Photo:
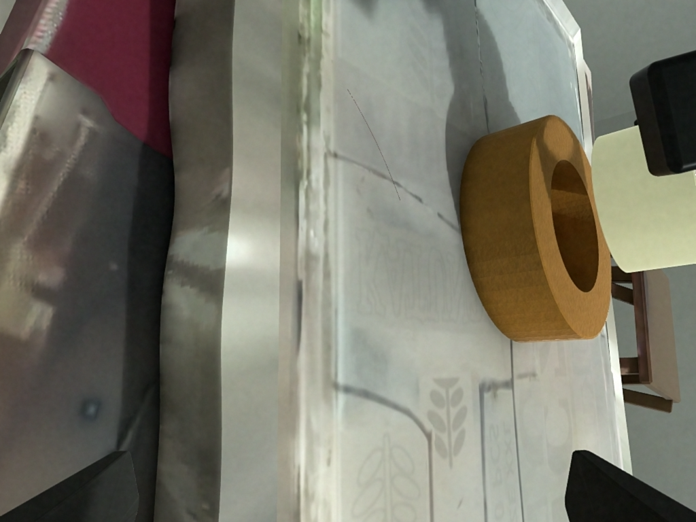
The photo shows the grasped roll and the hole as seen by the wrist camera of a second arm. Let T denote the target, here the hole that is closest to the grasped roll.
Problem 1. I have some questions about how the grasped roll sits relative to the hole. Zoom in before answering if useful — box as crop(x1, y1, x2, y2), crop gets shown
crop(396, 50, 696, 350)
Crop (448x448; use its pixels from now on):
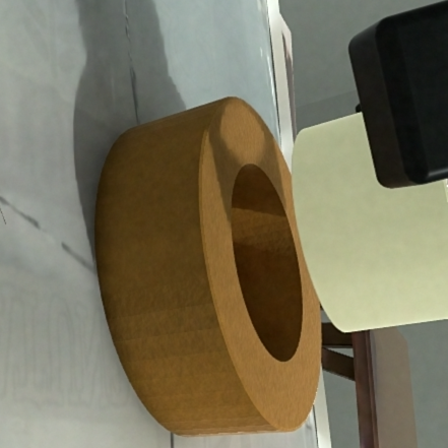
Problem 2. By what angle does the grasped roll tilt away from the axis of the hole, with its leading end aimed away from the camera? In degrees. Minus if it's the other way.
+0.2
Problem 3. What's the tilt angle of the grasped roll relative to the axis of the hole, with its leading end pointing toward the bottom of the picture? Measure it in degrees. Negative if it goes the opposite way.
+0.8
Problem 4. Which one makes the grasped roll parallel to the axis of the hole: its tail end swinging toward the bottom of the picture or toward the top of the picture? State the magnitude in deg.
down, 0.8°
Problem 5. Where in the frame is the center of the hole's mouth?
(269, 261)
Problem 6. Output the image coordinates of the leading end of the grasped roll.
(326, 230)
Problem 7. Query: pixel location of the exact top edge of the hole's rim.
(250, 163)
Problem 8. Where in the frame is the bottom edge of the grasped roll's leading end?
(348, 331)
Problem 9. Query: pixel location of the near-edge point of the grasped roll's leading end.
(298, 234)
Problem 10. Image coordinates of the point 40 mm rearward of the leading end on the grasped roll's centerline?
(439, 206)
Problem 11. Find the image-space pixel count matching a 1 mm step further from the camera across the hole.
0.7
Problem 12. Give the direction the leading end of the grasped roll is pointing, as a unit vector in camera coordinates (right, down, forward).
[-0.75, 0.16, 0.64]
